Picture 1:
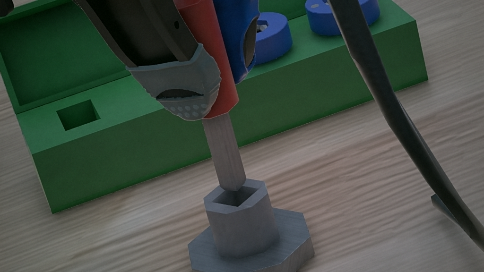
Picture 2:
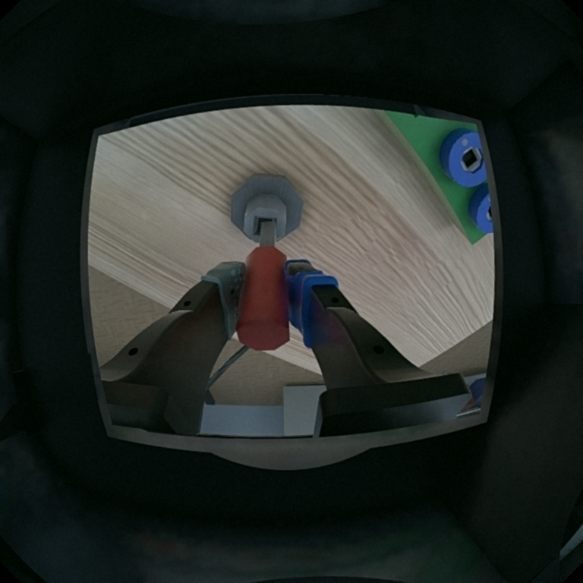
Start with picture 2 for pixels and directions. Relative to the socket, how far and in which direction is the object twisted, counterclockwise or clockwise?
It's twisted 9° counterclockwise.

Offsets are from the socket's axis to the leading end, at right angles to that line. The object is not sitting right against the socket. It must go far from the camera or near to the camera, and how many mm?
Far from the camera, by 2 mm.

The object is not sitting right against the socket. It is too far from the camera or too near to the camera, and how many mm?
Too near to the camera, by 2 mm.

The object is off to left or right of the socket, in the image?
Right

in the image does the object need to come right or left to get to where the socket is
left
